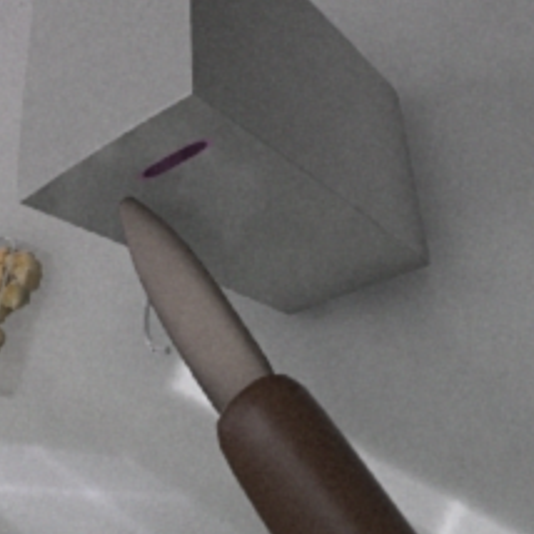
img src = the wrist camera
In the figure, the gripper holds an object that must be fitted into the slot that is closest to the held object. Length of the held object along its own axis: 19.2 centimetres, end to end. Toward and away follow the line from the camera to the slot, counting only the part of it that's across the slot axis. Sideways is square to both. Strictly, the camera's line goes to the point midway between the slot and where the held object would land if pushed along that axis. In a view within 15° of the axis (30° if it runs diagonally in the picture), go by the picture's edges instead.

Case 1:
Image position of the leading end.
[123, 200]

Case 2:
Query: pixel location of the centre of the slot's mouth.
[174, 160]

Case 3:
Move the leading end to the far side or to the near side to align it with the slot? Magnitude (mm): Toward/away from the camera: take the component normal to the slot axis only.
Near side, 4.5 mm

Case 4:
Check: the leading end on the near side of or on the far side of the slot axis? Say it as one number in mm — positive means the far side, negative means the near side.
4.5

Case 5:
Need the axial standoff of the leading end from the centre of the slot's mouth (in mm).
4.4 mm

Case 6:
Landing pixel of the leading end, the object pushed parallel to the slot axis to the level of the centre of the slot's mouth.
[122, 178]

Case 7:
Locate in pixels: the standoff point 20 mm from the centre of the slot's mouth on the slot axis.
[180, 264]

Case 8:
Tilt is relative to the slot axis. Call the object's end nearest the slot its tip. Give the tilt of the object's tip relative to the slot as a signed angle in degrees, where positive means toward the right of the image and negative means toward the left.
-24.1°

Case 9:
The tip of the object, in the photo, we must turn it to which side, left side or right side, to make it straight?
right

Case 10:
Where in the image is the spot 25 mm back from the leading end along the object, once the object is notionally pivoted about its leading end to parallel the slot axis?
[129, 336]
